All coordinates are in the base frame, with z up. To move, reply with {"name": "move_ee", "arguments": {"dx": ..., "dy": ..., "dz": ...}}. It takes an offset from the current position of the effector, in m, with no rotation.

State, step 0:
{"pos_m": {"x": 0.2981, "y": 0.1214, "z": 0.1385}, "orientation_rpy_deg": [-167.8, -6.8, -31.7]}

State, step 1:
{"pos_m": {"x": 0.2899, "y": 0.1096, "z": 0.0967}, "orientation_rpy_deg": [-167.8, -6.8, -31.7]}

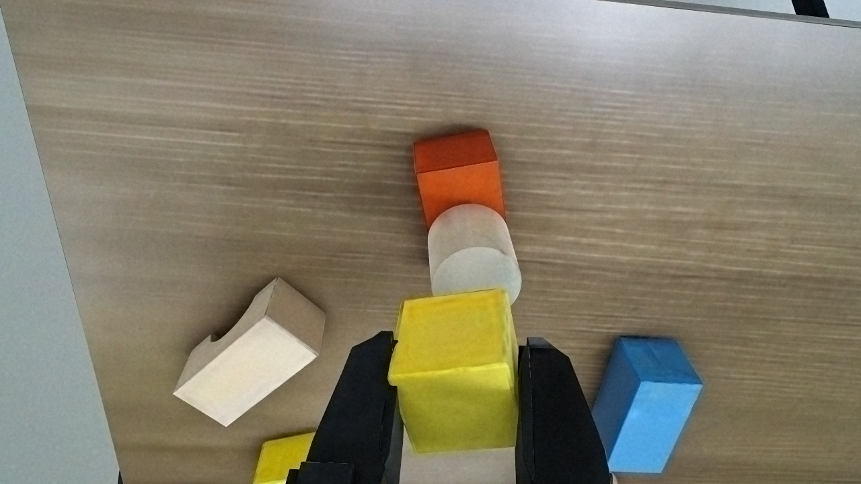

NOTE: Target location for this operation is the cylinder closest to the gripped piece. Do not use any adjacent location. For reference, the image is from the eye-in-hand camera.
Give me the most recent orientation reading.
[-167.8, -6.8, -31.7]
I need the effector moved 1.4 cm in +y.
{"name": "move_ee", "arguments": {"dx": 0.0000, "dy": 0.0140, "dz": 0.0000}}
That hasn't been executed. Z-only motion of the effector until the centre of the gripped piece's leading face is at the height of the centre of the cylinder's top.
{"name": "move_ee", "arguments": {"dx": 0.0000, "dy": 0.0000, "dz": -0.0267}}
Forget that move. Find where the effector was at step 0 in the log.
{"x": 0.2981, "y": 0.1214, "z": 0.1385}
